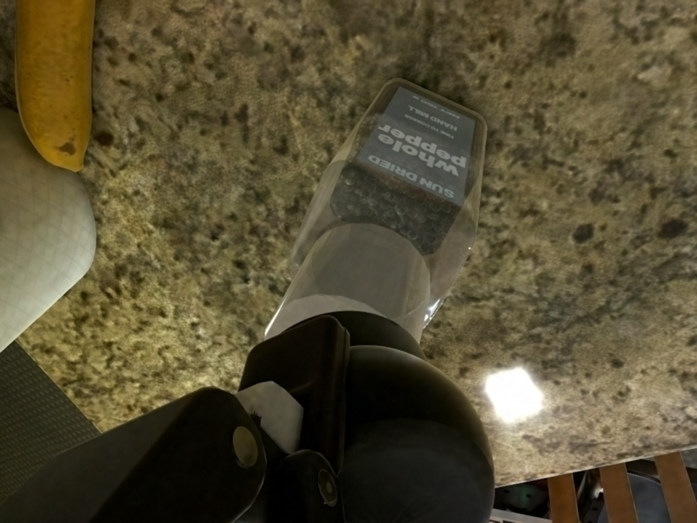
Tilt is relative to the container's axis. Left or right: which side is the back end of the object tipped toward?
Right
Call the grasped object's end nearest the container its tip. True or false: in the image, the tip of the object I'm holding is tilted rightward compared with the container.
False
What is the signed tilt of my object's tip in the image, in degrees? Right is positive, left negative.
-22°
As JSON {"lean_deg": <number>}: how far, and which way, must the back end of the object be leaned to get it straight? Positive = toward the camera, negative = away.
{"lean_deg": -15}
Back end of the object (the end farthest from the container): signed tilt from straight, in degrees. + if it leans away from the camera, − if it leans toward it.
-15°
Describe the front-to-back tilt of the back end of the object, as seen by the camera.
Leaning toward the camera
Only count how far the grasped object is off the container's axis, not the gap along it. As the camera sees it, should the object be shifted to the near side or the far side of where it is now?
the far side
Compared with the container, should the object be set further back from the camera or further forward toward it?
Further back
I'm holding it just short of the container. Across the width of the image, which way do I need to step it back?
To the left.
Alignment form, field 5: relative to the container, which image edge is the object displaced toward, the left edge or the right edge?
Right edge
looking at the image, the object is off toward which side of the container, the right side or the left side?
the right side
